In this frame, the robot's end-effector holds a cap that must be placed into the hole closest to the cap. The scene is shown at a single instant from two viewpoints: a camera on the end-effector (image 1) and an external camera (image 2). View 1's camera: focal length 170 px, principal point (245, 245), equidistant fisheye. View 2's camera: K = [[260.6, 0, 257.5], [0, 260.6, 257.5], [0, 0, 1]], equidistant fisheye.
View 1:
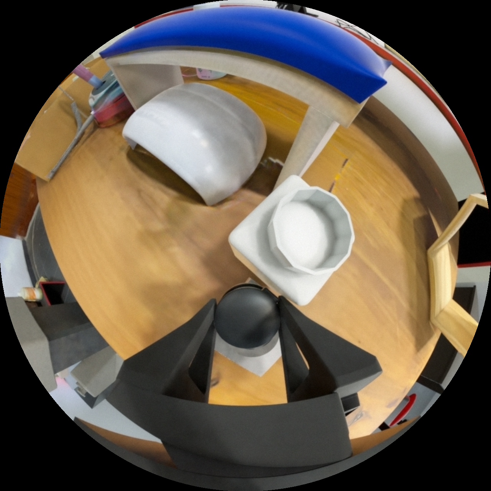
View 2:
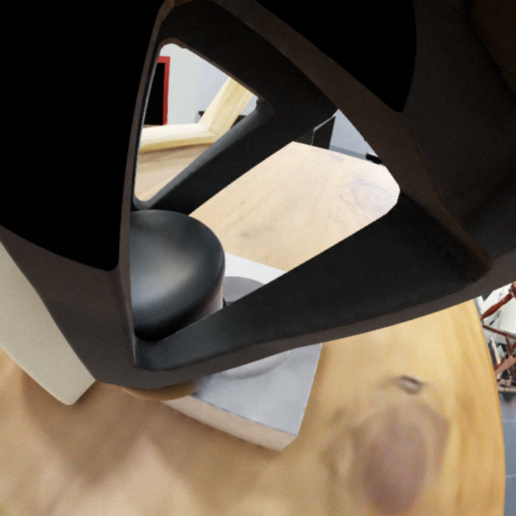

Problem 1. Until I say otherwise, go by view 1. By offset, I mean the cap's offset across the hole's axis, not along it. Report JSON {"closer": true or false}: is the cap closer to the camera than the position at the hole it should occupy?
{"closer": true}
